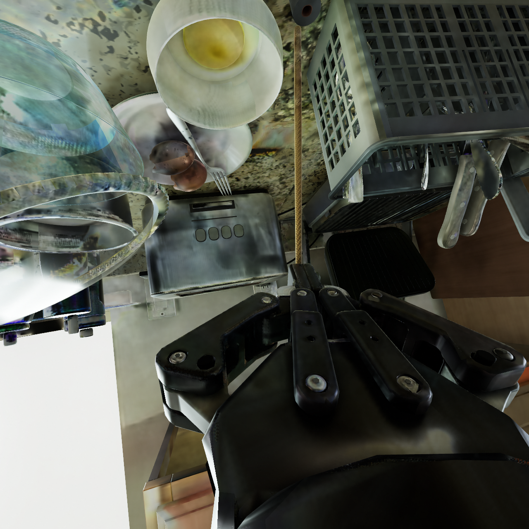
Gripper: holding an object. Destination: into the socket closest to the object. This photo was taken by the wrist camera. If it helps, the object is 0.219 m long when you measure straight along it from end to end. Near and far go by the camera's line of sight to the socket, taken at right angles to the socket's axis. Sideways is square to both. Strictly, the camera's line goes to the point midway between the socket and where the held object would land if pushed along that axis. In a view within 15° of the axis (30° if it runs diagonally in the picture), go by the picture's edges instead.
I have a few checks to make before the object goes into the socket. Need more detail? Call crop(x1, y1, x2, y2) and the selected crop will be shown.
crop(240, 0, 340, 100)
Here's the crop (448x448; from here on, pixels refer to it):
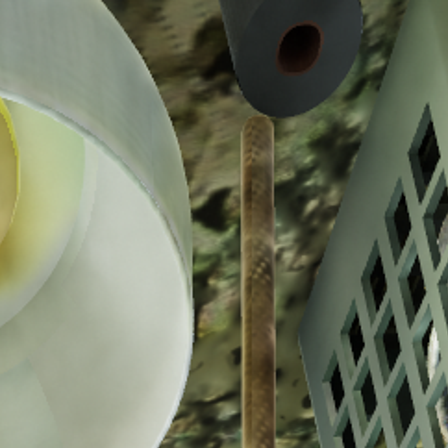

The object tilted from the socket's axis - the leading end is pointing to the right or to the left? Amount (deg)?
11° right

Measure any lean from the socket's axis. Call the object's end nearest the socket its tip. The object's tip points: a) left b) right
b

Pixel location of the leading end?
(257, 127)

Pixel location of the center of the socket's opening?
(299, 49)

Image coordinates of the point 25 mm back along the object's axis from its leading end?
(258, 270)

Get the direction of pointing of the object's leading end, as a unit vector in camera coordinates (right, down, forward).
[0.00, -1.00, 0.07]

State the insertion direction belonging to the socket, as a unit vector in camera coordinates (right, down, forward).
[-0.18, -0.97, 0.14]

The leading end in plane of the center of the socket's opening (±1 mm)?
No

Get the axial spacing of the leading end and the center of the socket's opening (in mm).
10

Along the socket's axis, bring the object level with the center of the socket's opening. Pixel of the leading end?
(245, 76)

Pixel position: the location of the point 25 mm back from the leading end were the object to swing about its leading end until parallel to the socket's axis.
(287, 258)
